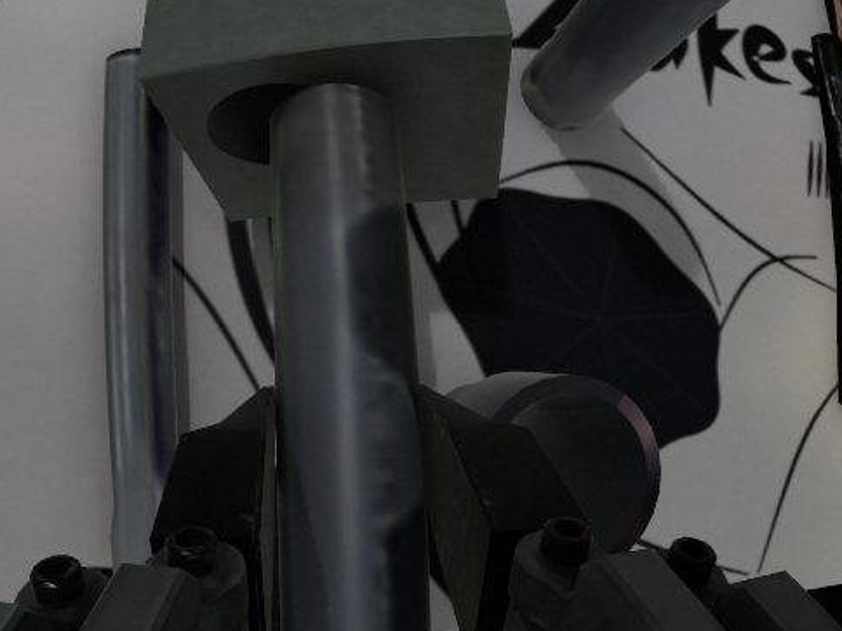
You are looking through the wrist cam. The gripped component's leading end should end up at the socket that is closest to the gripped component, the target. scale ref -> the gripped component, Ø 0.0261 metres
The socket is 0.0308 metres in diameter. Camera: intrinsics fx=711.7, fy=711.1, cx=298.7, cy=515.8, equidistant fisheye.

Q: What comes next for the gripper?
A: Shift the gripped component 12 mm left and 5 mm to the far side. Then push it straight in.

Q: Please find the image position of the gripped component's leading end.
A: (333, 122)

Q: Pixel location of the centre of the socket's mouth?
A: (278, 127)

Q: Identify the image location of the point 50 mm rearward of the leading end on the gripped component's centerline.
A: (345, 340)

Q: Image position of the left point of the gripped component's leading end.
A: (269, 124)

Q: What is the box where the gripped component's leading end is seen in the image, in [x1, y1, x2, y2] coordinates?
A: [270, 82, 396, 157]

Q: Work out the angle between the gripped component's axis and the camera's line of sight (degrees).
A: 52.1 degrees

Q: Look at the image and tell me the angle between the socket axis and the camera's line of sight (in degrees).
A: 53.6 degrees

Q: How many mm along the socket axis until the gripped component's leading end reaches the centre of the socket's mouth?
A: 3 mm

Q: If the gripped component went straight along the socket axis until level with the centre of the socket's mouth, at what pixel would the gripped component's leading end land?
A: (332, 112)
